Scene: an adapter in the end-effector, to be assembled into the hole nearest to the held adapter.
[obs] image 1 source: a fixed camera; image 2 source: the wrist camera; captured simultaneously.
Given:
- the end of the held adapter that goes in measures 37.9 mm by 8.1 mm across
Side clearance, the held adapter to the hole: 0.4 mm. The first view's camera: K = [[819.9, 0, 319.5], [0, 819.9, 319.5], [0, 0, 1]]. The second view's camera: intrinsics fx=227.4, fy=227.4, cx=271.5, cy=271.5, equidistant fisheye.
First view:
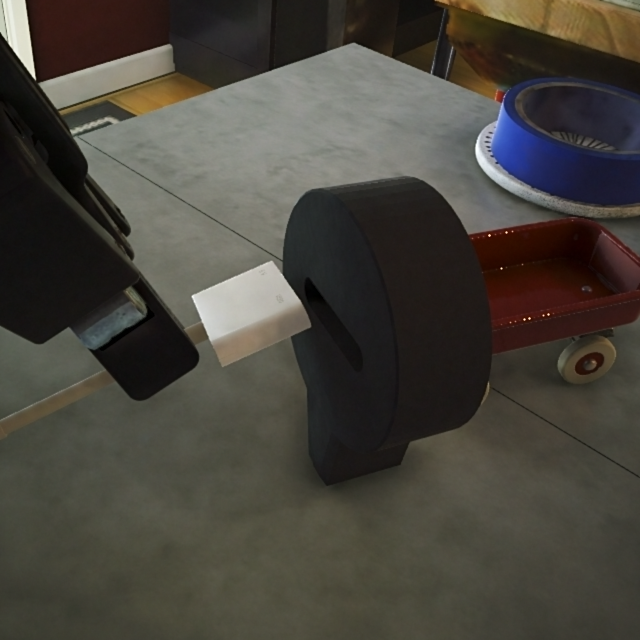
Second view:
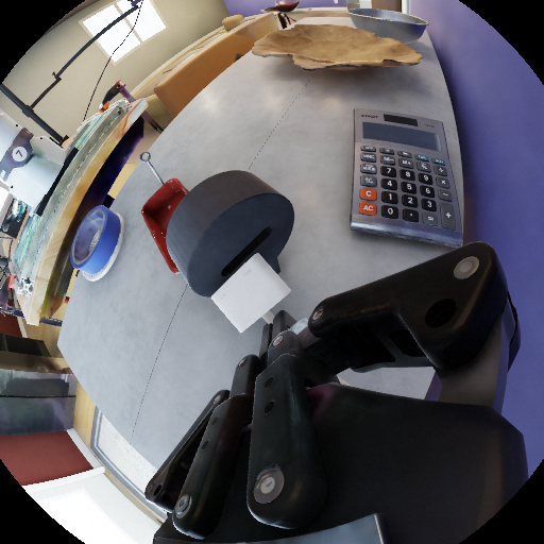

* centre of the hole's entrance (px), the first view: (331, 322)
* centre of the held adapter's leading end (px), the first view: (290, 291)
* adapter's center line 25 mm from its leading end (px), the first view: (209, 328)
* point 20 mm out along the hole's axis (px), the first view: (263, 337)
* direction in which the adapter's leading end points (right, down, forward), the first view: [0.91, -0.41, 0.11]
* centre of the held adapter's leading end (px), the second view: (233, 276)
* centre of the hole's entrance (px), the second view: (246, 251)
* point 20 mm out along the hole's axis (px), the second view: (269, 275)
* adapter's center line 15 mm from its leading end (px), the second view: (251, 297)
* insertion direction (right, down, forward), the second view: [-0.64, -0.66, 0.39]
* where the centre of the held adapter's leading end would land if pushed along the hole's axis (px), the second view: (226, 268)
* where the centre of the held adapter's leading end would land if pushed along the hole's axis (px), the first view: (311, 287)

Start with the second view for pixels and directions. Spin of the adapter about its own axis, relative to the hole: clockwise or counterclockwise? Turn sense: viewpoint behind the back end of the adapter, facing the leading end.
counterclockwise

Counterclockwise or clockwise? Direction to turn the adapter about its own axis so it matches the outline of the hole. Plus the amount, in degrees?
14 degrees clockwise

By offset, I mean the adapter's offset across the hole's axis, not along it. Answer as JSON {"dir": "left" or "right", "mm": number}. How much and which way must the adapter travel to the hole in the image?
{"dir": "right", "mm": 14.5}

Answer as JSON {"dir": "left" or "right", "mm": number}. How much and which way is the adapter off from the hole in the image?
{"dir": "left", "mm": 14.5}

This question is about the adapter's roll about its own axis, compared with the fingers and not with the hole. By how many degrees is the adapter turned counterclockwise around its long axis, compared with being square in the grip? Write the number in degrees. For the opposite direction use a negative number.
+6

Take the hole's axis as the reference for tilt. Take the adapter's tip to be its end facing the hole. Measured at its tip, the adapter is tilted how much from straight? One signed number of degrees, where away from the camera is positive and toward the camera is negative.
-19°

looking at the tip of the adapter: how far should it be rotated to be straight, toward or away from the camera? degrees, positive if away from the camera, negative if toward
+19°

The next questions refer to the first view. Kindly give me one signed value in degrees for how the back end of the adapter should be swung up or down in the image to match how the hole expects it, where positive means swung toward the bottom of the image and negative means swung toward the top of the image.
-13°

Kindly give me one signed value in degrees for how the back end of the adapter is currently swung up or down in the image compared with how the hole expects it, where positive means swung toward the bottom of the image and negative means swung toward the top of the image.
+13°
